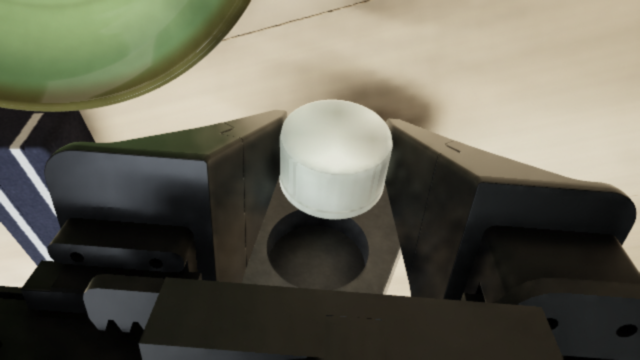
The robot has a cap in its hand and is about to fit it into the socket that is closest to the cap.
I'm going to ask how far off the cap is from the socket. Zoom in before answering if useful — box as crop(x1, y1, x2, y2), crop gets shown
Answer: crop(220, 110, 450, 340)
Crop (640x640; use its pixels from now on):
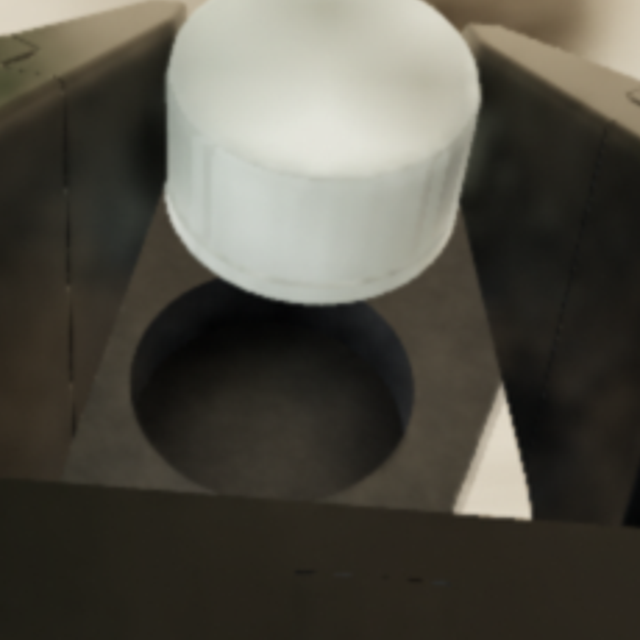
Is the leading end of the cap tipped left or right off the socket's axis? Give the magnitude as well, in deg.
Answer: 0°
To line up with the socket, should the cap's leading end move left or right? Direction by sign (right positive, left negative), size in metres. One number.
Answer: -0.0025
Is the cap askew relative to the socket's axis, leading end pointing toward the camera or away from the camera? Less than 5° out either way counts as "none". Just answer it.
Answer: none
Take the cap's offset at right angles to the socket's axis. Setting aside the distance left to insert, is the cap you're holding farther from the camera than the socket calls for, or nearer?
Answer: Farther
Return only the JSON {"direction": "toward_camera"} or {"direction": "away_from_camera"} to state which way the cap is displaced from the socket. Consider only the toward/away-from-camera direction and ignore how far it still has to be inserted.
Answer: {"direction": "away_from_camera"}
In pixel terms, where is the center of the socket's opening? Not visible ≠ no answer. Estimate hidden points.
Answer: (272, 379)
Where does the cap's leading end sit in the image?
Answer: (311, 192)
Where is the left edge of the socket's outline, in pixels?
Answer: (131, 365)
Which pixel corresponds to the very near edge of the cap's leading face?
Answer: (301, 306)
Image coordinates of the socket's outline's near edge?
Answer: (260, 503)
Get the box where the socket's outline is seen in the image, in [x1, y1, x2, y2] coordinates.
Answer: [129, 270, 413, 504]
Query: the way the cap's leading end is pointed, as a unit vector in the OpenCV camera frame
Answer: [-0.06, 0.68, 0.74]
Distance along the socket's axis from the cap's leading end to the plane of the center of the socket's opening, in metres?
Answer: 0.0331 m
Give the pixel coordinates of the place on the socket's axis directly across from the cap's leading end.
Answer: (287, 202)
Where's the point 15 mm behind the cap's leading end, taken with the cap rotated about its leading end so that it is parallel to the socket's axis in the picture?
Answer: (321, 92)
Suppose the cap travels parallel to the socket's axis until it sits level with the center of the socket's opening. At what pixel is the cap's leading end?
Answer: (292, 368)
